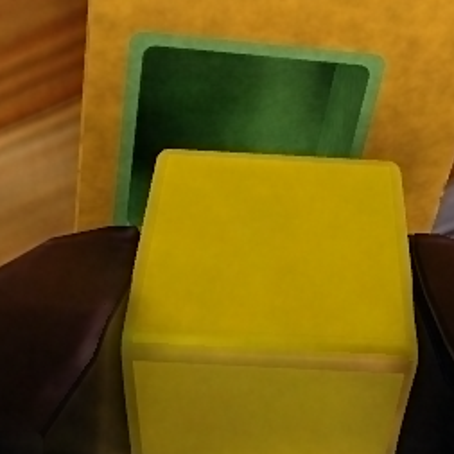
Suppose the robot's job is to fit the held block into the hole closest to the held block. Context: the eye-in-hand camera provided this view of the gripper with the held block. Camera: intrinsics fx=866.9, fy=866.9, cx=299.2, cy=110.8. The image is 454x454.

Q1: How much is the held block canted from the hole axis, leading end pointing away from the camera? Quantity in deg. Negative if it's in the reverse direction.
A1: -7
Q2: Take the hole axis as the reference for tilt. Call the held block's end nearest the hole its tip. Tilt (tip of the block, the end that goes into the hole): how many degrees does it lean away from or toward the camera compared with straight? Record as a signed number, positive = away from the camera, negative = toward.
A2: -7°
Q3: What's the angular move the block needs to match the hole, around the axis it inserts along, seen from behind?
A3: 7 degrees clockwise
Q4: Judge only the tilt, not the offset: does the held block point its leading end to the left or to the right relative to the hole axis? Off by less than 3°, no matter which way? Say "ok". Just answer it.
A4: right
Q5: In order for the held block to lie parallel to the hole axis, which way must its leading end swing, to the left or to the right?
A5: left
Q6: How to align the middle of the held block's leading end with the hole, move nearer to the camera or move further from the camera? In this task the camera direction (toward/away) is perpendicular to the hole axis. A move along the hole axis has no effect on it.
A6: nearer
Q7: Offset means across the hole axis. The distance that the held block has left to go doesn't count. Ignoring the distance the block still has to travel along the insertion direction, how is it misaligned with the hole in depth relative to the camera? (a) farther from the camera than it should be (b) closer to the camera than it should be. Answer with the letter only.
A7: a
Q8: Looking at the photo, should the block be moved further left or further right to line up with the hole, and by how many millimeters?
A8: Further left, 2.3 mm
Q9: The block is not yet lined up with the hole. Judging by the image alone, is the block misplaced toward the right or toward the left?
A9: Toward the right
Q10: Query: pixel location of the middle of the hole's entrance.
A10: (244, 148)
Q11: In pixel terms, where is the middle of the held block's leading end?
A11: (275, 227)
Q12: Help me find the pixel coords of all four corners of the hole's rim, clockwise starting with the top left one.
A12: (143, 44), (371, 66), (329, 235), (125, 225)
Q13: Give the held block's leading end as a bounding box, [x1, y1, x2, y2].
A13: [158, 141, 401, 300]
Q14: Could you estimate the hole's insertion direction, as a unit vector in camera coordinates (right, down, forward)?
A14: [-0.14, -0.52, 0.84]
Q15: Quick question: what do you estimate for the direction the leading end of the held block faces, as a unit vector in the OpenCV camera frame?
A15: [0.02, -0.64, 0.77]
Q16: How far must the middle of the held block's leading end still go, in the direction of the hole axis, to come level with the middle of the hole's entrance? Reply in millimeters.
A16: 16.0 mm
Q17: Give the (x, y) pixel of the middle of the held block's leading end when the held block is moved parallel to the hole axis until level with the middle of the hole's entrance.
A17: (262, 160)
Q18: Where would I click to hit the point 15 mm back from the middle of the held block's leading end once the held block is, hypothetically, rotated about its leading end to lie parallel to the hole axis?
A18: (290, 307)
